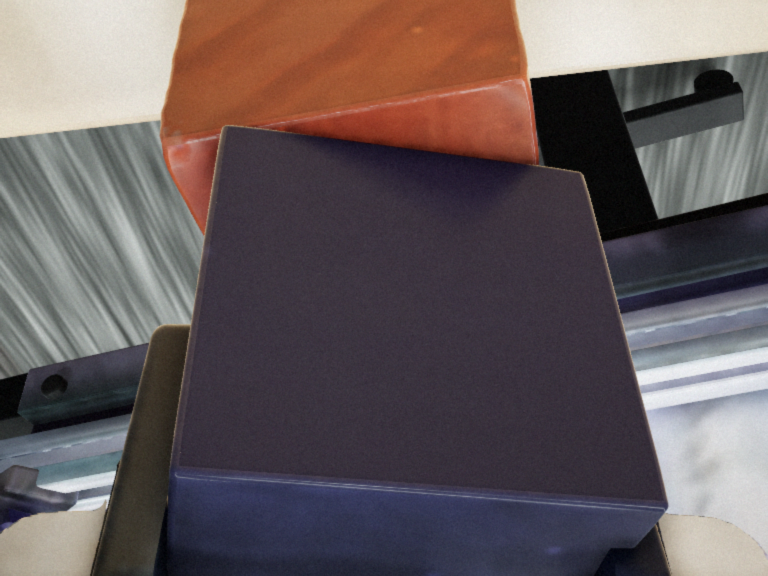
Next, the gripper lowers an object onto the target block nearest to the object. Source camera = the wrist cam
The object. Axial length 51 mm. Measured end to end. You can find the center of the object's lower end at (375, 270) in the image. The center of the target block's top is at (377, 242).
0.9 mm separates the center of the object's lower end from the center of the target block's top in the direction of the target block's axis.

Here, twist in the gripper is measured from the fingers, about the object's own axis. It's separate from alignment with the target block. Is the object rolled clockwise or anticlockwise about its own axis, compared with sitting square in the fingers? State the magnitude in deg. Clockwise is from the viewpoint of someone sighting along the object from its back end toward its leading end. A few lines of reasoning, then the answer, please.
Across its leading end, its midline runs from (212, 251) to (528, 287)
Square in the fingers, that would run from (213, 265) to (533, 274)
So it's rolled about 7° clockwise
Answer: clockwise, 7 degrees

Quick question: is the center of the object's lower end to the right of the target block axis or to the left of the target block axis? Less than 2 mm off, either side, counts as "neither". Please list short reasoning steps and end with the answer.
Leading end at (375, 270), target block at (377, 242)
Gap along the axis ≈ 0.9 mm
Pushed straight on, it lands at (374, 265)
Its miss has a component of 3.4 px to the left
Scale that way ≈ 6.61 px/mm
Offset = 3.4 / 6.61 = 0.5 mm
Answer: neither

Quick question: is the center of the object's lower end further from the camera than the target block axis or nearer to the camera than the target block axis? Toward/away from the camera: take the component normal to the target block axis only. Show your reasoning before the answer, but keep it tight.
Leading end at (375, 270), target block at (377, 242)
Gap along the axis ≈ 0.9 mm
Pushed straight on, it lands at (374, 265)
Its miss has a component of 22.6 px further from the camera
Scale that way ≈ 4.43 px/mm
Offset = 22.6 / 4.43 = 5.1 mm
Answer: further

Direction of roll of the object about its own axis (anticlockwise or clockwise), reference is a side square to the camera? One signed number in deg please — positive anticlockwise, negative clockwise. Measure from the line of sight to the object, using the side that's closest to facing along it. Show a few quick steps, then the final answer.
Across its leading end, its midline runs from (212, 251) to (528, 287)
Square to the camera, that would run from (214, 273) to (535, 266)
So it's rolled about 11° clockwise
Answer: -11

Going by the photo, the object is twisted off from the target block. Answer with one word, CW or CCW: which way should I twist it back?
CCW

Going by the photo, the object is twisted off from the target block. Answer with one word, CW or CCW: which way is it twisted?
CW

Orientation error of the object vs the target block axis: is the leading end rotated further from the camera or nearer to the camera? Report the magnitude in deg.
further, 1 degree

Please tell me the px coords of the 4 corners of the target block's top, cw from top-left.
(152, 147), (525, 73), (554, 318), (274, 362)

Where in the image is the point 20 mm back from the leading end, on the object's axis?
(377, 377)

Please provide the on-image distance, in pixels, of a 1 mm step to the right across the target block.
6.7

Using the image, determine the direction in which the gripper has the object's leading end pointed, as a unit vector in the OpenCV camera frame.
[-0.02, -0.75, 0.66]

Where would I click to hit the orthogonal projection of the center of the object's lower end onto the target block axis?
(377, 247)

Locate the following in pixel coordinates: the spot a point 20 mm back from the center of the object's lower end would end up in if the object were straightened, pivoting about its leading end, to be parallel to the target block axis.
(378, 379)
